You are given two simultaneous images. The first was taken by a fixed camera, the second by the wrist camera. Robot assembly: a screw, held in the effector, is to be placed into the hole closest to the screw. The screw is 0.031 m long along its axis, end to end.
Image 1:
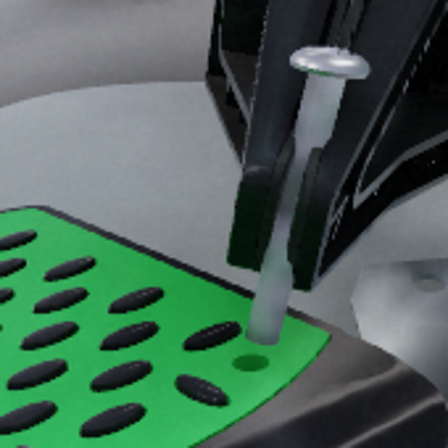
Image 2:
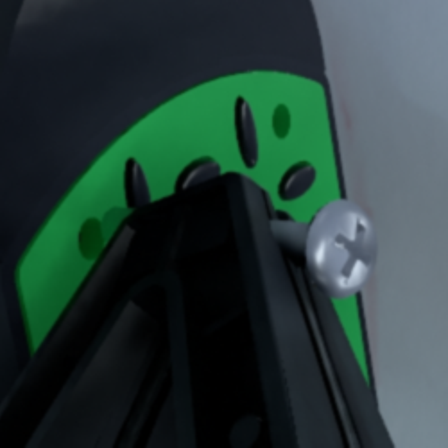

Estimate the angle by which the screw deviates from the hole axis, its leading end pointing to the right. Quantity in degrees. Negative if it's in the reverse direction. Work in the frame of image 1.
-14
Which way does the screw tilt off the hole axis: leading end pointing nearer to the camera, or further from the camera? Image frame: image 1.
nearer
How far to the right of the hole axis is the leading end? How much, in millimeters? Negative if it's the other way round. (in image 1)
1
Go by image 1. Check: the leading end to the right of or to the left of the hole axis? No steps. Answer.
right
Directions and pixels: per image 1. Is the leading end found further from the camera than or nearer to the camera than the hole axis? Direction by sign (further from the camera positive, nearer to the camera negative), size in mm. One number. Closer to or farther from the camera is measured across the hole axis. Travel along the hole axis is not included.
-1
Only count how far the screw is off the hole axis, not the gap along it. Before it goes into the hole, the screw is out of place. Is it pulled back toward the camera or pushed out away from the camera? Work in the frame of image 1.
Pulled back
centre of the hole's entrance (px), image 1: (250,362)
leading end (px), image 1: (261,338)
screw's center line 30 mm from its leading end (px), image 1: (331,59)
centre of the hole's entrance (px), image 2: (91,239)
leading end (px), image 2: (116,226)
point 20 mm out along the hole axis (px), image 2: (264,253)
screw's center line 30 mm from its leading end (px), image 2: (345,249)
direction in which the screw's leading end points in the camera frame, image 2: [-0.60, 0.04, 0.80]
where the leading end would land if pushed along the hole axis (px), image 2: (87,224)
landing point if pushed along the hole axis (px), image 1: (261,367)
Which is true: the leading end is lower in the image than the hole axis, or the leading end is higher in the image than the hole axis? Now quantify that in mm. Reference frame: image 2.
higher, 1 mm
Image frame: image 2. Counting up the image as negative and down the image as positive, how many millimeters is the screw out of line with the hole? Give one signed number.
-1 mm
